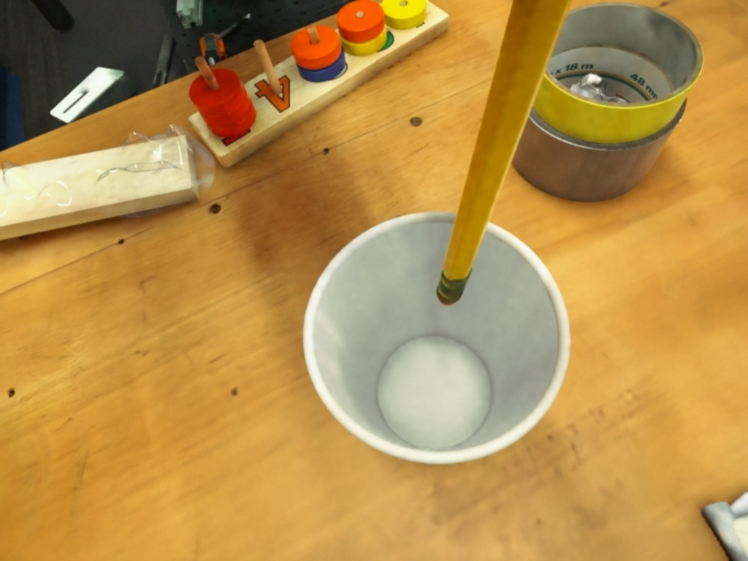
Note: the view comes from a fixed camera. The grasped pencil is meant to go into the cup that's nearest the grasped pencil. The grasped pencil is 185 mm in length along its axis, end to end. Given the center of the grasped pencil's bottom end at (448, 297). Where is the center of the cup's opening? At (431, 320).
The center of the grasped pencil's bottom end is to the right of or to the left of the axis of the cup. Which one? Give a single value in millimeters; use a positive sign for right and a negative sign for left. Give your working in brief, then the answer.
Lower end at (448, 297), cup at (431, 320)
Gap along the axis ≈ 8.2 mm
Pushed straight in, it lands at (448, 307)
Its miss has a component of 16.3 px right
Scale that way ≈ 3.01 px/mm
Offset = 16.3 / 3.01 = 5.4 mm
So: 5.4
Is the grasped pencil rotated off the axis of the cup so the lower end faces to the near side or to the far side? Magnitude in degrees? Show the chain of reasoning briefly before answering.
If it were straight, the grasped pencil would be seen about 24° from end-on
It's seen about 27° from end-on
Its upper end leans 27 - 24 = 3° to the far side, so its lower end points to the near side
So: 3° to the near side
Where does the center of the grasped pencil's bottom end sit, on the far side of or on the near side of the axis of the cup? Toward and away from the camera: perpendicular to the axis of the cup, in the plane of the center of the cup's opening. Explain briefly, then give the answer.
Lower end at (448, 297), cup at (431, 320)
Gap along the axis ≈ 8.2 mm
Pushed straight in, it lands at (448, 307)
Its miss has a component of 14.3 px to the far side
Scale that way ≈ 2.77 px/mm
Offset = 14.3 / 2.77 = 5.2 mm
So: far side
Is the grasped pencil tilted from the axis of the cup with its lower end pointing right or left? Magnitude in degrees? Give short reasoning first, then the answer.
Lower end at (448, 297)
50 mm back along its center line: (479, 202)
If it were straight, that would be at (453, 207)
The difference has a component of 26.0 px right
At about 4.52 px/mm, that's 26.0 / 4.52 = 5.8 mm
Its upper end leans asin(5.8 / 50) = 7° that way, so its lower end points left
So: 7° left
